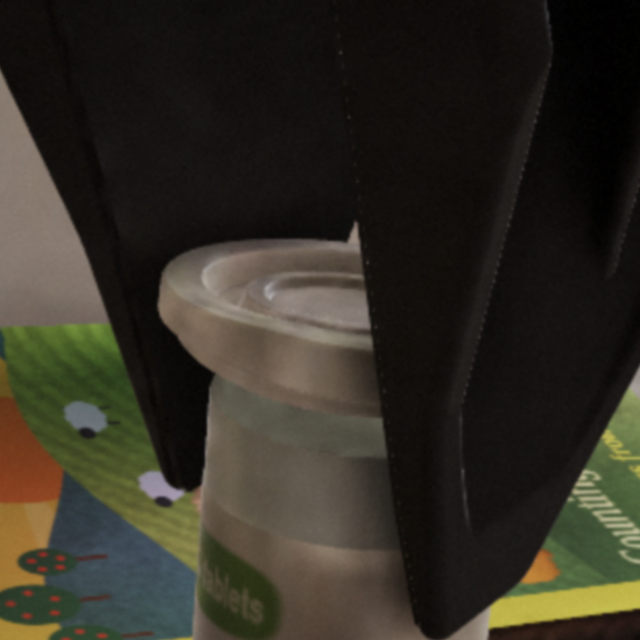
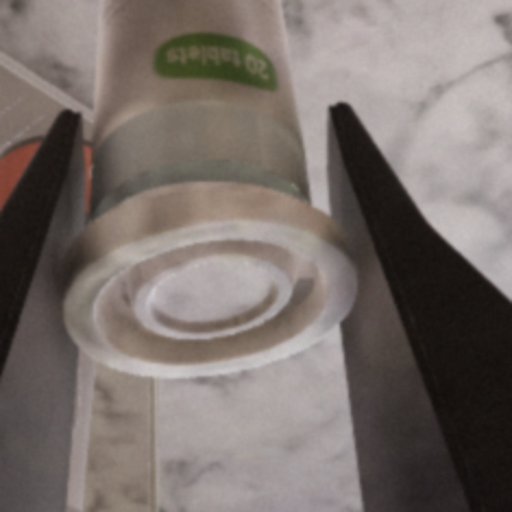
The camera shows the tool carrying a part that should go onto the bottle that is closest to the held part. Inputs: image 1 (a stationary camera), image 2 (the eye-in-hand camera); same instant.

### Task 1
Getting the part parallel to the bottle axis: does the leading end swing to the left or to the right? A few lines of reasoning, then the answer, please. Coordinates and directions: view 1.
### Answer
Leading end at (342, 357)
10 mm back along its center line: (356, 256)
If it were straight, that would be at (351, 256)
The difference has a component of 5.5 px to the right
At about 10.93 px/mm, that's 5.5 / 10.93 = 0.5 mm
Its back end leans asin(0.5 / 10) = 3° that way, so its leading end points to the left
=> Right

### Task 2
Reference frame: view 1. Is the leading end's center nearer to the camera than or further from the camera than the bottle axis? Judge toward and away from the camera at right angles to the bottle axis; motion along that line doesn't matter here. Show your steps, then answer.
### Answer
View 1: leading end at (342, 357), bottle at (360, 395)
View 2: leading end at (207, 253), bottle at (202, 235)
Let g be the gap along the axis, d the offset away from view 1's camera, and s the offset to the right in view 1
s ≈ -1.9 mm
In view 1 it looks 3.4 mm out along the axis: 0.92 g + 0.39 d = 3.4
In view 2 it looks 0.6 mm across the axis (right is positive): 0.7 d - 0.71 s = 0.6
Solving: g = 4.1 mm, d = -1.1 mm
=> Nearer

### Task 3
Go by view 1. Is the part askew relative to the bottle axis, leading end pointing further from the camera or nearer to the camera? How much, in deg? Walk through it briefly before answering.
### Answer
If it were straight, the part would be seen about 68° from end-on
It's seen about 69° from end-on
Its back end leans 69 - 68 = 1° further from the camera, so its leading end points nearer to the camera
=> Nearer, 1°

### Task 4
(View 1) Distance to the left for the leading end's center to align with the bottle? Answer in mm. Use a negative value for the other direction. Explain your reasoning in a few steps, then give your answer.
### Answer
Leading end at (342, 357), bottle at (360, 395)
Gap along the axis ≈ 4.1 mm
Pushed straight on, it lands at (339, 398)
Its miss has a component of 20.2 px to the left
Scale that way ≈ 10.73 px/mm
Offset = 20.2 / 10.73 = 1.9 mm
=> -1.9
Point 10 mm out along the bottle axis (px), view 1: (368, 295)
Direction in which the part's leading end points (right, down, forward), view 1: [-0.14, 0.93, 0.33]
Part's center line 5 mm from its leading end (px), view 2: (208, 293)
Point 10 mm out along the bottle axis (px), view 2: (205, 310)
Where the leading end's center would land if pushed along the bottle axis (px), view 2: (206, 224)

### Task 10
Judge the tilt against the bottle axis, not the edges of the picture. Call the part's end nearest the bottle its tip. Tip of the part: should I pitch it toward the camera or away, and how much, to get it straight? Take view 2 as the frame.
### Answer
Away, 3°

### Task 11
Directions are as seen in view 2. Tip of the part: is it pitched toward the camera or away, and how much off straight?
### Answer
Toward, 3°
